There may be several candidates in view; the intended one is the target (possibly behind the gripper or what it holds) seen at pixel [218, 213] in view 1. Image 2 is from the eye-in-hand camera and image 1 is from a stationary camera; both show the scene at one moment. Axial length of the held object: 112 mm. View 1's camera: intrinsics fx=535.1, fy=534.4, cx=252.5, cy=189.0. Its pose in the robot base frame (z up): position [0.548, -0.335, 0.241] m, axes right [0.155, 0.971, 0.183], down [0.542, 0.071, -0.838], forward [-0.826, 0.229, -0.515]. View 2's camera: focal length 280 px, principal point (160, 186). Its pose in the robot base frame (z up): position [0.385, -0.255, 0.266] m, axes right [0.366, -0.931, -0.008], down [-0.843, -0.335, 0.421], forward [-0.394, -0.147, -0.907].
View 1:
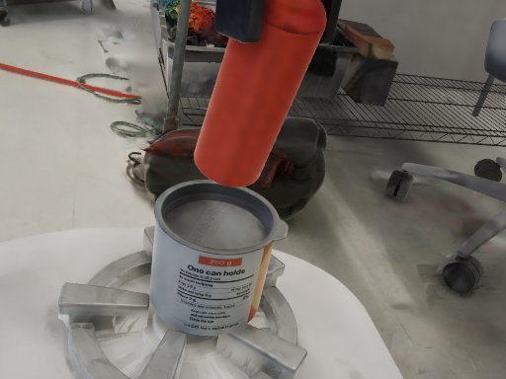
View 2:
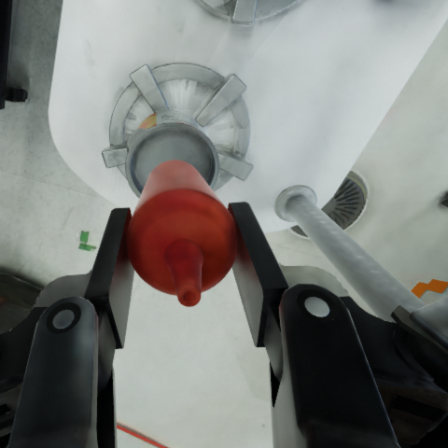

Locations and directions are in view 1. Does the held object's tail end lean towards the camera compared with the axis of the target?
yes
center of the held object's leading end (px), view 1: (227, 164)
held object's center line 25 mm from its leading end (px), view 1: (241, 125)
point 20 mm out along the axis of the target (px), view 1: (224, 181)
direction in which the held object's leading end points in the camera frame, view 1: [-0.30, 0.70, 0.65]
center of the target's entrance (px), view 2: (172, 169)
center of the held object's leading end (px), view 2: (174, 187)
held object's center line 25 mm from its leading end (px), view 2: (175, 197)
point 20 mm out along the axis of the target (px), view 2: (173, 181)
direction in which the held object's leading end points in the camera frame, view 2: [0.02, -0.20, 0.98]
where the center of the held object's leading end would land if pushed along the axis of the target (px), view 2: (172, 169)
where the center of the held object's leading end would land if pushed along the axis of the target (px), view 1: (217, 214)
